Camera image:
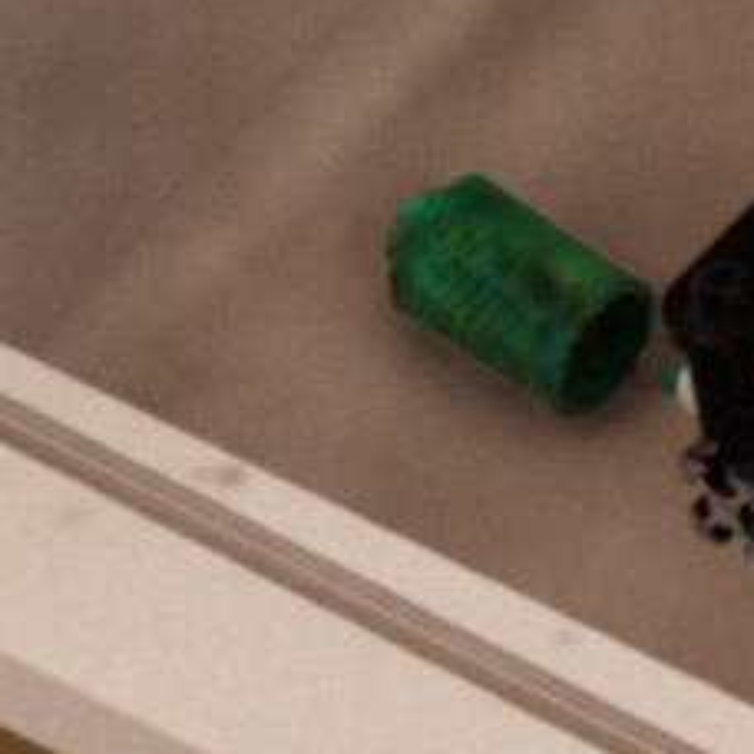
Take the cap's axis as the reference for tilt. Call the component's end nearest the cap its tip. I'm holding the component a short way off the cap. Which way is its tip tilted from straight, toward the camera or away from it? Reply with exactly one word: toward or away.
away
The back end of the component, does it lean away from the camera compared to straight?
No
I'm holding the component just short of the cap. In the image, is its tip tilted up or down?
Down
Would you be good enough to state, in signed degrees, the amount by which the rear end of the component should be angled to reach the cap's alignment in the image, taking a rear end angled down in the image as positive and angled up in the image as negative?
+11°
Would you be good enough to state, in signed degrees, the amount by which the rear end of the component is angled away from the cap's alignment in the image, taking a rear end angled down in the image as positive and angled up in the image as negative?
-11°
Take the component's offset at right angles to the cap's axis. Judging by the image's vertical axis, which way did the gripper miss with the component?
Up
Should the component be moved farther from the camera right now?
No
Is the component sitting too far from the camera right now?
Yes
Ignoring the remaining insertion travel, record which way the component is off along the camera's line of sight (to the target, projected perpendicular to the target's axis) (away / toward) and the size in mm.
Away, 1.3 mm
